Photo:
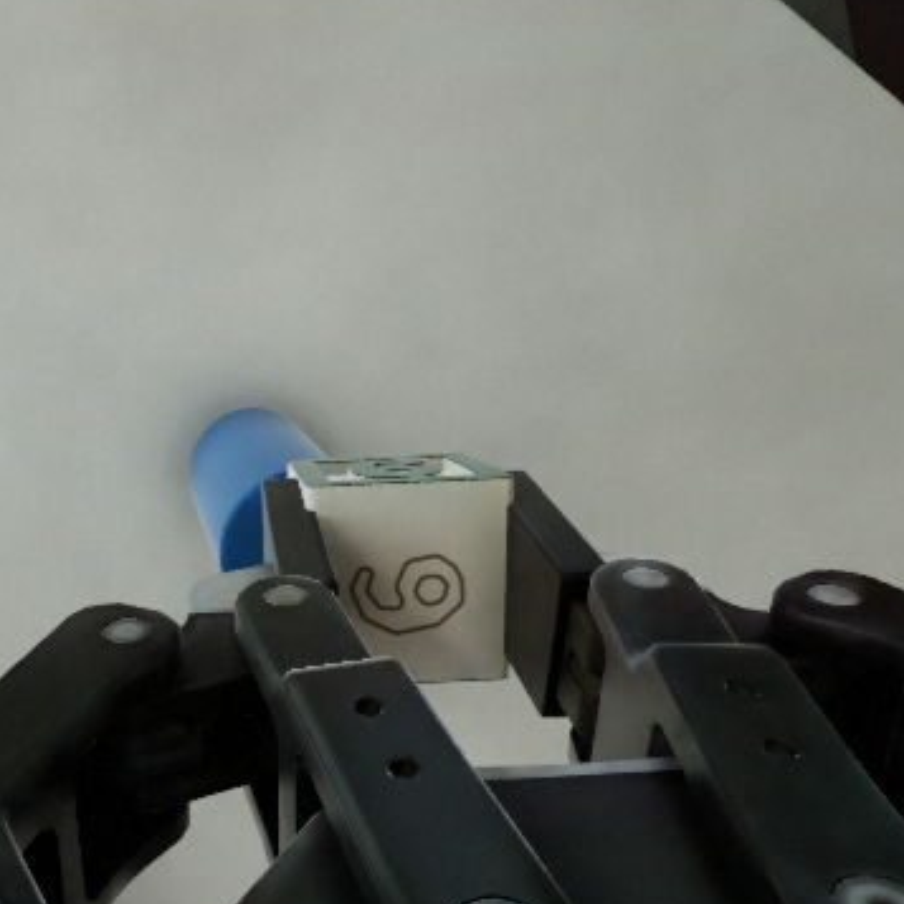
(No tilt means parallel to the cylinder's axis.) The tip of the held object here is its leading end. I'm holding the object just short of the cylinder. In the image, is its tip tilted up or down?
Down
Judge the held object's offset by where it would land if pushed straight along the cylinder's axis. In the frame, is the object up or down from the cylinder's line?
It's up from the line in the frame.
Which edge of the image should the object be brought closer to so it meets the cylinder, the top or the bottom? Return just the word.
bottom
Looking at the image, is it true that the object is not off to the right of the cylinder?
No
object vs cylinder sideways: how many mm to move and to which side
11.5 mm, left
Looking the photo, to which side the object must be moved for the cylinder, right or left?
Left
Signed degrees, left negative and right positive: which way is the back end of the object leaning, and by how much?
-5°
